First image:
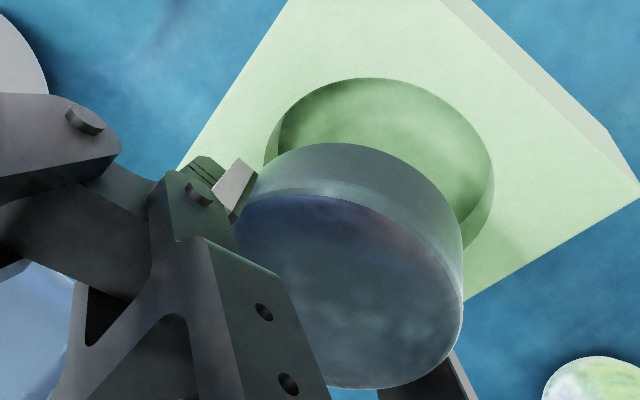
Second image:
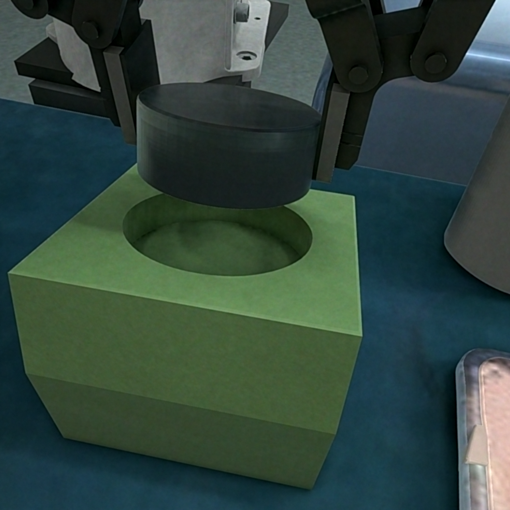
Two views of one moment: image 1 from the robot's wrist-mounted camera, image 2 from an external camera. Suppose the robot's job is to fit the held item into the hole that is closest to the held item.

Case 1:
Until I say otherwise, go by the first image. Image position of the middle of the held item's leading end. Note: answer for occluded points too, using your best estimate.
[345, 243]
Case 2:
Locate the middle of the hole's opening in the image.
[372, 190]
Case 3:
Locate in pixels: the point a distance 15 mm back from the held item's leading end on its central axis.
[333, 280]
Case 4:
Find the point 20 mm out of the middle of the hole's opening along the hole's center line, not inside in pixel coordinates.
[361, 232]
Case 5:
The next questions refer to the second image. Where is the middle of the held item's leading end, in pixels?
[225, 172]
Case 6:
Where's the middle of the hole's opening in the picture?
[219, 225]
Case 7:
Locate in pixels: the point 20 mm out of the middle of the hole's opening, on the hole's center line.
[223, 171]
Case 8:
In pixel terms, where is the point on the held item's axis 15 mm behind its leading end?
[229, 130]
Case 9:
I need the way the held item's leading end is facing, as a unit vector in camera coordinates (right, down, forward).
[-0.13, 0.86, 0.49]
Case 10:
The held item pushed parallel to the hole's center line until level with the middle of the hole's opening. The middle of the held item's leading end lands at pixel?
[222, 215]
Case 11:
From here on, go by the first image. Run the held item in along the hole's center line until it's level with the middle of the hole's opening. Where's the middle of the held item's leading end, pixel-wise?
[356, 208]
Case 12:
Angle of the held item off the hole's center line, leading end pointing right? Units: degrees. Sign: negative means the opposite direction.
1.4
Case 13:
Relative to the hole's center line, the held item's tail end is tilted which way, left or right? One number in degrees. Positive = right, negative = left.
-1.4
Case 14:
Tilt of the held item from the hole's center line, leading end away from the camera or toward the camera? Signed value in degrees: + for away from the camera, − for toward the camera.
0.5
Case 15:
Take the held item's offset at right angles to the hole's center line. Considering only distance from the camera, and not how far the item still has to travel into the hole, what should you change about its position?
Move it closer to the camera
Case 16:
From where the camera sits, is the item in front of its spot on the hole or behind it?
behind
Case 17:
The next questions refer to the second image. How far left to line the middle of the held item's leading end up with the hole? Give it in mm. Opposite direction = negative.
0.8
